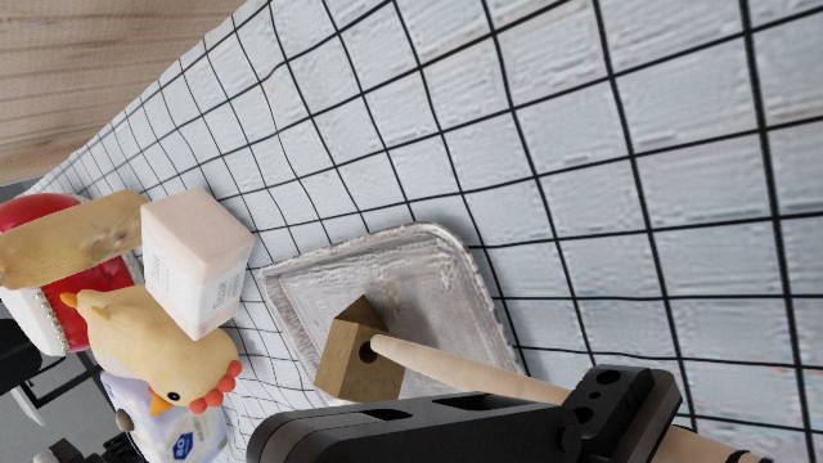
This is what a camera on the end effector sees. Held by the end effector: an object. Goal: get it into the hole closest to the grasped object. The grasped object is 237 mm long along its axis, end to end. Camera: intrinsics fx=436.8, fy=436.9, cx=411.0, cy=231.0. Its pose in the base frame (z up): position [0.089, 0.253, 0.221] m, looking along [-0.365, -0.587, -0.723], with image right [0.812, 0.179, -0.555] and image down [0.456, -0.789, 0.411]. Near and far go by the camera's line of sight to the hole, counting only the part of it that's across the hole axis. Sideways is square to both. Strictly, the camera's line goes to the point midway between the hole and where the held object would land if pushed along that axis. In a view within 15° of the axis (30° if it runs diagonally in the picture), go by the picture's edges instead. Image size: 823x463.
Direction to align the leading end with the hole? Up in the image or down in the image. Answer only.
down
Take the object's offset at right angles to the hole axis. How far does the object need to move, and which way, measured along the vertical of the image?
7.3 mm toward the bottom
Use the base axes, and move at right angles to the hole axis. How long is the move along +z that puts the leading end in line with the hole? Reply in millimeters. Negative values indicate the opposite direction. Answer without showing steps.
3.2
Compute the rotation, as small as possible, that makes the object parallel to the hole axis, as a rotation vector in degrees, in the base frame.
[-3, 5, -3]
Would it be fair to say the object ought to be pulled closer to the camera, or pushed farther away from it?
pushed
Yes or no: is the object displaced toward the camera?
Yes
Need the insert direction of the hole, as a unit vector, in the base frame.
[-0.71, -0.66, -0.27]
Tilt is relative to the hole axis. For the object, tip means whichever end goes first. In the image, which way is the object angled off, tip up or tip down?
Tip up
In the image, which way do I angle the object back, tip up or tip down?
Tip down
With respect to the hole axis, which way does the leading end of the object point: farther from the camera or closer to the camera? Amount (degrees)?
farther, 6°
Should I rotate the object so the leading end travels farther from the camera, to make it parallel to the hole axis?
no
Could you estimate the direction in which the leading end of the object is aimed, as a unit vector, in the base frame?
[-0.64, -0.67, -0.36]
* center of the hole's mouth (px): [369, 352]
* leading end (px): [377, 342]
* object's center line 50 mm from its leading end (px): [410, 355]
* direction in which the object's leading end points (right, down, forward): [-0.44, 0.09, 0.89]
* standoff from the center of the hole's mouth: 14.0 mm
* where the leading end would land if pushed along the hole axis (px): [368, 340]
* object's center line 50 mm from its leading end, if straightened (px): [419, 354]
